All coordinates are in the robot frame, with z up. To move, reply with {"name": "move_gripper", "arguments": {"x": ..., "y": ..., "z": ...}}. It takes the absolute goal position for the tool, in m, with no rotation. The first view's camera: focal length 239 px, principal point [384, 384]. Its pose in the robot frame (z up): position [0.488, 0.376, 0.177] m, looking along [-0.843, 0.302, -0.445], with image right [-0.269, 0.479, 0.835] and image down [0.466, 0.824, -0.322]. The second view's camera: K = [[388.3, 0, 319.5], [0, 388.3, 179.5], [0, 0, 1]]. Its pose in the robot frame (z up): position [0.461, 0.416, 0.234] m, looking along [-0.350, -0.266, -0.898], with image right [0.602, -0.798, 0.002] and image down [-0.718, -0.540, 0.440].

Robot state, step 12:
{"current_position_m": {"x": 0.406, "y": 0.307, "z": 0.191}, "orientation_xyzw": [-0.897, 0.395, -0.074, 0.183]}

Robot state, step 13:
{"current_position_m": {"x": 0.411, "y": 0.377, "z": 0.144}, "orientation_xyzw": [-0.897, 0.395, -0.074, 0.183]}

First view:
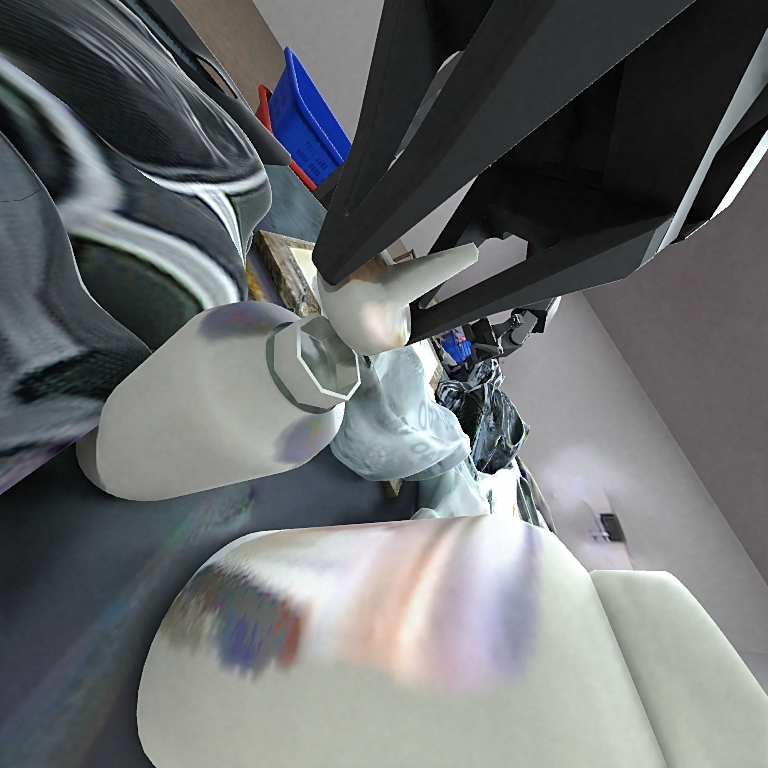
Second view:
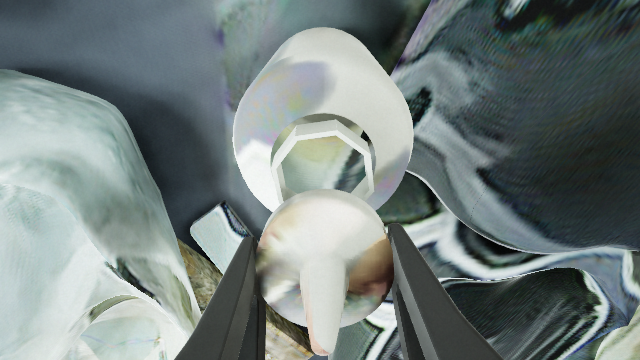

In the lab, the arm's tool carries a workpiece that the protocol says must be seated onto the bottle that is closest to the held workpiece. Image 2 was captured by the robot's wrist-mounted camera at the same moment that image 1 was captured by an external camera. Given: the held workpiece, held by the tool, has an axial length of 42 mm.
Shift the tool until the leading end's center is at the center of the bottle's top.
{"name": "move_gripper", "arguments": {"x": 0.424, "y": 0.388, "z": 0.134}}
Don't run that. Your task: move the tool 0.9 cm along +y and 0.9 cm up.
{"name": "move_gripper", "arguments": {"x": 0.411, "y": 0.386, "z": 0.153}}
